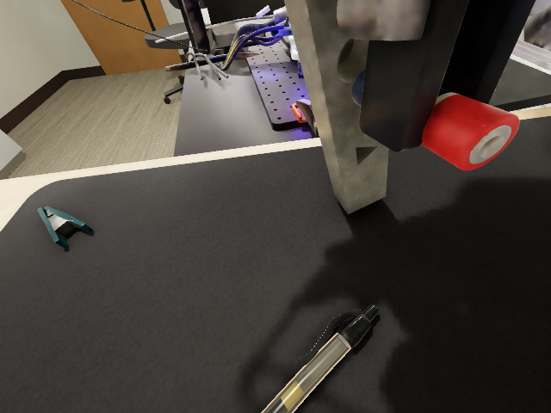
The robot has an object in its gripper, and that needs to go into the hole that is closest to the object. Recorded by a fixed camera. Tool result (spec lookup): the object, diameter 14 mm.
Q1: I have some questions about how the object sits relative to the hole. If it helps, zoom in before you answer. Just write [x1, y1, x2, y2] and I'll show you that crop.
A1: [250, 0, 460, 210]
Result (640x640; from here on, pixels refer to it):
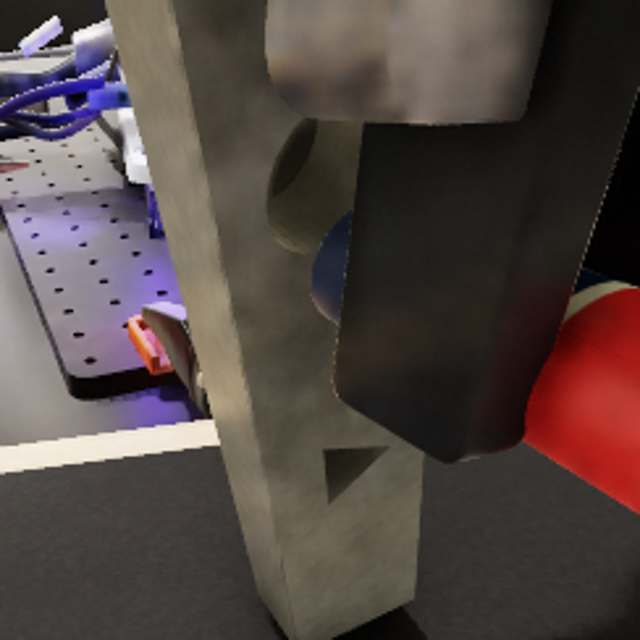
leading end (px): x=358, y=261
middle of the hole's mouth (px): x=330, y=179
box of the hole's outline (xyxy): [266, 93, 394, 252]
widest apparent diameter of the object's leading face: 134 px
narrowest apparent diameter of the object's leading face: 86 px
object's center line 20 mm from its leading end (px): x=465, y=314
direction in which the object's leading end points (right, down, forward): [-0.28, -0.66, 0.70]
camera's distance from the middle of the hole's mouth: 11.3 cm
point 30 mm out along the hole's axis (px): x=480, y=269
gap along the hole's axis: 12.6 mm
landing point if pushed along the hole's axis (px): x=307, y=225
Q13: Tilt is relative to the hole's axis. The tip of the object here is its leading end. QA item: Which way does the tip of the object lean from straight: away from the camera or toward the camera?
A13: The tip leans 4° away from the camera.
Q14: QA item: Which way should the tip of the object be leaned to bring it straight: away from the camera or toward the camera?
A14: The tip should be leaned 4° toward the camera.
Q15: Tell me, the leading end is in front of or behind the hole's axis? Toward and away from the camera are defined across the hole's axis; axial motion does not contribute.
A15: behind
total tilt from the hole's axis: 6°
